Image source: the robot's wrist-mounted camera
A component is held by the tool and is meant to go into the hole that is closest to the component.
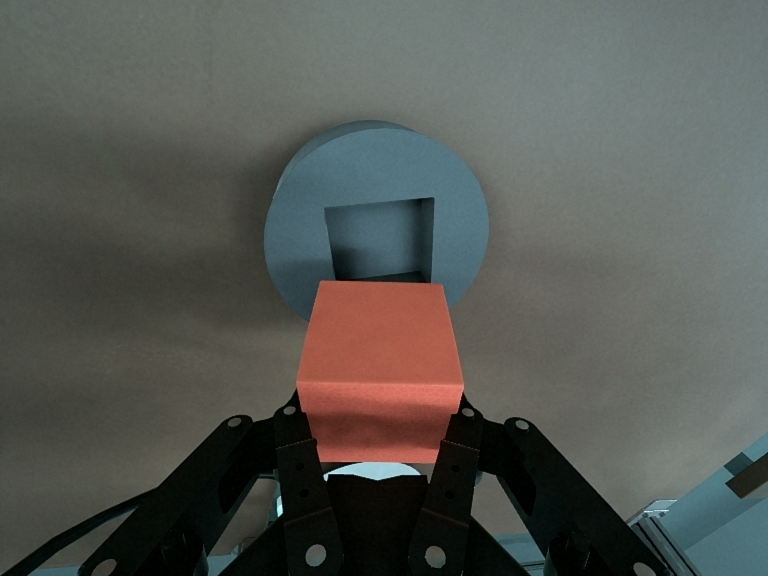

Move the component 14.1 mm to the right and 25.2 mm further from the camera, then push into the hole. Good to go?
No. That move goes the wrong way. Tilt the component's rear end 12 degrees to the right and 3 degrees nearer to the camera, pivoting on its leading end. Twist it 3 degrees anticlockwise, as seen from its rear end. Shift the component 14.1 mm to the right and 25.2 mm nearer to the camera. Then push it straight in.

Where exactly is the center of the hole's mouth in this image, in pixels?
(382, 252)

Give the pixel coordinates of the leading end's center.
(380, 325)

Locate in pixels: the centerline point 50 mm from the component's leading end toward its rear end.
(379, 406)

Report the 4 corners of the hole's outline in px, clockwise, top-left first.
(322, 207), (434, 196), (430, 289), (336, 302)

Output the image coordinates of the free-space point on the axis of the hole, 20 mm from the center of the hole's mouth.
(388, 268)

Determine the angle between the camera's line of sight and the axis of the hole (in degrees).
28 degrees

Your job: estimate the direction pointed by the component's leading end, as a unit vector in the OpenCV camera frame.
[0.00, -0.62, 0.79]

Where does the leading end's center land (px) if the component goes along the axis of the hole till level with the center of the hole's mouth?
(371, 293)

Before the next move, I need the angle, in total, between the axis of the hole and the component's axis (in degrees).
12 degrees
